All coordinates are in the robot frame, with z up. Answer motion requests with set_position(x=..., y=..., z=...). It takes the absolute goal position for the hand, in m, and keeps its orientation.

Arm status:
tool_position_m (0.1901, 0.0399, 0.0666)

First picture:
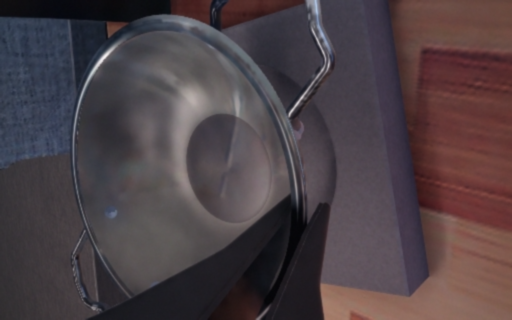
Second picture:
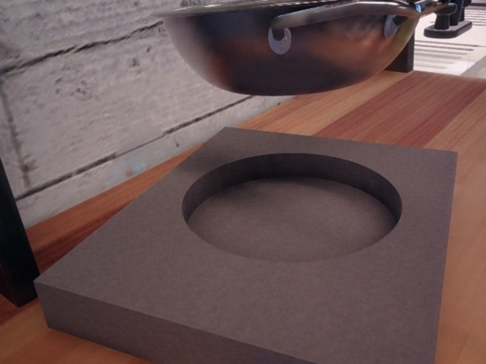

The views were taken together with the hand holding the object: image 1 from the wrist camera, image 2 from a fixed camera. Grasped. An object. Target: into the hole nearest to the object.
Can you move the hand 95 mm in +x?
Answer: set_position(x=0.2851, y=0.0399, z=0.0666)
